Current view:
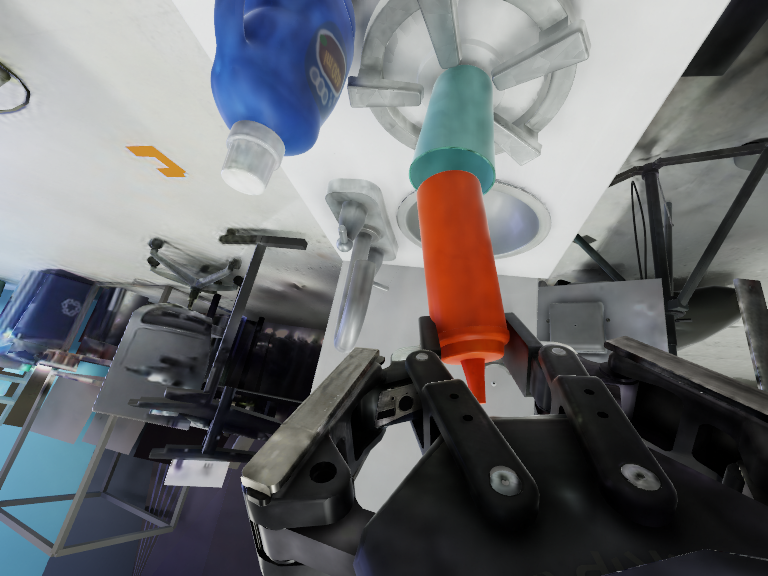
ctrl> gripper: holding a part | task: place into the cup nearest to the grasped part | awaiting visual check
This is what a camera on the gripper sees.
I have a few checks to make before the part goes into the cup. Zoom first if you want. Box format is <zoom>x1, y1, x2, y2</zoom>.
<zoom>260, 60, 650, 450</zoom>
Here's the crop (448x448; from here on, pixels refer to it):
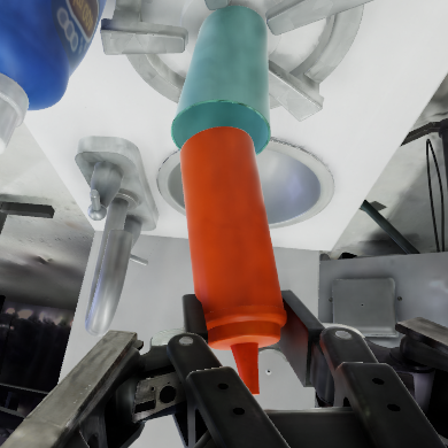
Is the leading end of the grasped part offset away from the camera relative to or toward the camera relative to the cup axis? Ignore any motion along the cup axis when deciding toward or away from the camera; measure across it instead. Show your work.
Leading end at [215, 150], cup at [219, 135]
Gap along the axis ≈ 11.0 mm
Pushed straight in, it lands at [218, 131]
Its miss has a component of 3.9 px toward the camera
Scale that way ≈ 1.33 px/mm
Offset = 3.9 / 1.33 = 2.9 mm
Answer: Toward
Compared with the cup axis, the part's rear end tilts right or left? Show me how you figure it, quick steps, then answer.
Leading end at [215, 150]
50 mm back along its center line: [229, 244]
If it were straight, that would be at [202, 245]
The difference has a component of 26.4 px right
At about 2.34 px/mm, that's 26.4 / 2.34 = 11.3 mm
Its rear end leans asin(11.3 / 50) = 13° that way, so its leading end points left
Answer: Right
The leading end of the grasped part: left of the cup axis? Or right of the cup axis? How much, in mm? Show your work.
Leading end at [215, 150], cup at [219, 135]
Gap along the axis ≈ 11.0 mm
Pushed straight in, it lands at [218, 131]
Its miss has a component of 1.3 px left
Scale that way ≈ 2.06 px/mm
Offset = 1.3 / 2.06 = 0.6 mm
Answer: 0.6 mm left
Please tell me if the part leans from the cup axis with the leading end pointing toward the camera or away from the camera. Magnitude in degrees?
3 degrees away
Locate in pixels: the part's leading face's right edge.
[252, 147]
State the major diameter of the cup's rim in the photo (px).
95
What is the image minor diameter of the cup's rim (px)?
61
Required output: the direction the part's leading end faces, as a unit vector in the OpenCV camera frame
[-0.04, -0.92, 0.40]
